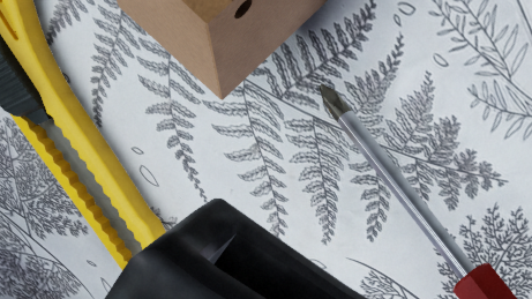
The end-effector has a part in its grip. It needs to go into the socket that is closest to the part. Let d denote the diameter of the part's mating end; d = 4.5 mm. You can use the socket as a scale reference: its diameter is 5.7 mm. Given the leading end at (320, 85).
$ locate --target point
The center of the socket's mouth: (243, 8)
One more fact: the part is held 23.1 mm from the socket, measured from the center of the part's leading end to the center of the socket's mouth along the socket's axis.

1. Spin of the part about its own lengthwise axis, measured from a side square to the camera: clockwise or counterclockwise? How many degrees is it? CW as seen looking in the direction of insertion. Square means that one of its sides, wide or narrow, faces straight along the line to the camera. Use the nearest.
Can't tell exactly from this view: somewhere between 25° clockwise and 4° counterclockwise. A closer look or another angle would help.
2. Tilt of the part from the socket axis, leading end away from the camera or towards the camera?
Away
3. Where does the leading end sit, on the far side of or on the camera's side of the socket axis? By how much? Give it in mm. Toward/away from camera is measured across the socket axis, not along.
0 mm
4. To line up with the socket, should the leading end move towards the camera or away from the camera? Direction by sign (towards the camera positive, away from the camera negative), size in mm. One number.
0
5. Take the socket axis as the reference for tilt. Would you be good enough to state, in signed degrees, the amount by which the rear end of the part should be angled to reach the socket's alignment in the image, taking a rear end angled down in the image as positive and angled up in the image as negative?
-8°
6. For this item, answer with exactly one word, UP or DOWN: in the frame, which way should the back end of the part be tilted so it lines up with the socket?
UP
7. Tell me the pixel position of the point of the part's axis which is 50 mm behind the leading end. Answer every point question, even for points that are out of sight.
(449, 249)
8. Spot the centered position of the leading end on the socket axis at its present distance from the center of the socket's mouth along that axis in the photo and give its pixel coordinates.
(321, 84)
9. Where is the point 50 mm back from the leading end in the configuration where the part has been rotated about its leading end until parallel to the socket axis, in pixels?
(473, 231)
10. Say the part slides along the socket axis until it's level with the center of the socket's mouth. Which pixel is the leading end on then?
(242, 10)
